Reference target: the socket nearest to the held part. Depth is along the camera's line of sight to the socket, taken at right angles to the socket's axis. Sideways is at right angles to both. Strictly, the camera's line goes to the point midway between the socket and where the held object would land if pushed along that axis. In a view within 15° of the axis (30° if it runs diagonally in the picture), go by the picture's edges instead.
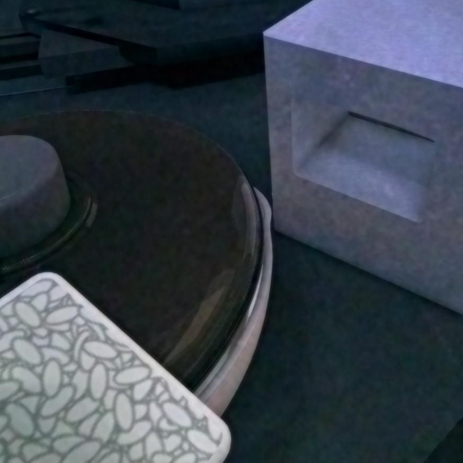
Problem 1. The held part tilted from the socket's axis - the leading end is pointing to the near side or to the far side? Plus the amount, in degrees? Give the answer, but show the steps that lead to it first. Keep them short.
If it were straight, the held part would be seen about 77° from end-on
It's seen about 68° from end-on
Its tail end leans 77 - 68 = 9° to the near side, so its leading end points to the far side
So: Far side, 9°
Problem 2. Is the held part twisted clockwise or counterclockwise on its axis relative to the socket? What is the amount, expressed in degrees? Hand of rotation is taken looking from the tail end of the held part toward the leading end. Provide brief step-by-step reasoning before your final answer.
Across its leading end, its midline runs from (44, 304) to (216, 456)
Matched to the socket, that would run from (45, 329) to (222, 435)
So it's rolled about 21° clockwise
So: Clockwise, 21°
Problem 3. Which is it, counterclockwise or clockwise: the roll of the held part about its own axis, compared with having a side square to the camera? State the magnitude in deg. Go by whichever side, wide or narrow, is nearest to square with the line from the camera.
Counterclockwise, 10°
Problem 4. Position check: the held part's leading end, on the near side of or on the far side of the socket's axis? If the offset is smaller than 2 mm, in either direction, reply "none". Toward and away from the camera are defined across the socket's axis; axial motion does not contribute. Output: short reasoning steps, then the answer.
Leading end at (126, 377), socket at (356, 158)
Gap along the axis ≈ 76.5 mm
Pushed straight in, it lands at (350, 125)
Its miss has a component of 21.3 px to the near side
Scale that way ≈ 2.75 px/mm
Offset = 21.3 / 2.75 = 7.7 mm
So: Near side
